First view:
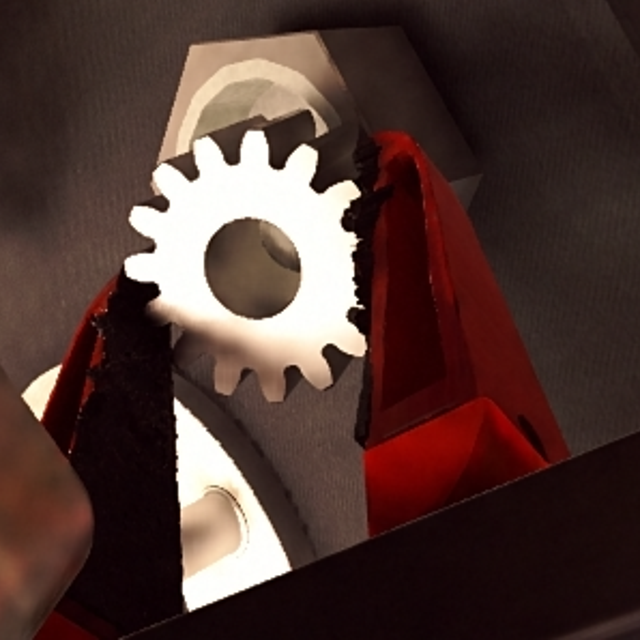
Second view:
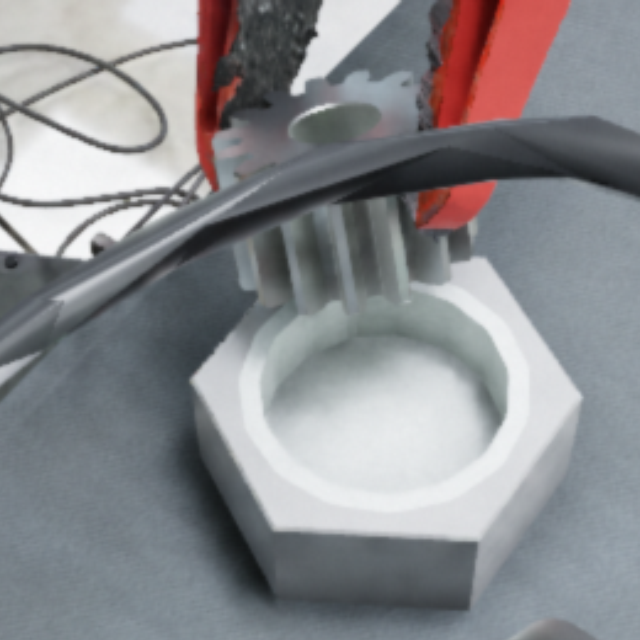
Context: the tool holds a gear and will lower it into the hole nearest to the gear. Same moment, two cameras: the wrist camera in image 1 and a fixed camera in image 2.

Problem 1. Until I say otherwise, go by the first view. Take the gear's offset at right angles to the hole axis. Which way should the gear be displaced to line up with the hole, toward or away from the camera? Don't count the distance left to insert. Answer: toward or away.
away

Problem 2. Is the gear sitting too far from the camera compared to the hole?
No

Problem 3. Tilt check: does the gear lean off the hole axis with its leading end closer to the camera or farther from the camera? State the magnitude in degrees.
24 degrees farther

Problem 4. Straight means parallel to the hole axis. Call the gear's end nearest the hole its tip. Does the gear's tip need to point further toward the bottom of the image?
Yes

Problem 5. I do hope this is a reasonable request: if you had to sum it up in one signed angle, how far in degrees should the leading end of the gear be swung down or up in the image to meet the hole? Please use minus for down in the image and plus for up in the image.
-7°
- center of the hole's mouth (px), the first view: (261, 188)
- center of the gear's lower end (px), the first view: (301, 229)
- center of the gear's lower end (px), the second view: (356, 254)
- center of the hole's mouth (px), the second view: (383, 386)
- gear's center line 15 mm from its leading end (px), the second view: (343, 177)
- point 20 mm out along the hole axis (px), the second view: (386, 318)
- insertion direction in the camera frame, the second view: [0.07, 0.51, 0.86]
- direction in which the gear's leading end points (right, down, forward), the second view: [0.20, 0.80, 0.57]
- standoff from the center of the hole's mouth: 11.2 mm
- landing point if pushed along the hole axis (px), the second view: (356, 293)
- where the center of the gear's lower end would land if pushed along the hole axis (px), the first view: (342, 218)

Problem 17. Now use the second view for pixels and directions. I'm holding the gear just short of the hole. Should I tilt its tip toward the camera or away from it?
Away from the camera.

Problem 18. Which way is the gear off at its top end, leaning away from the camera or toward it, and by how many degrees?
Away from the camera, 23°
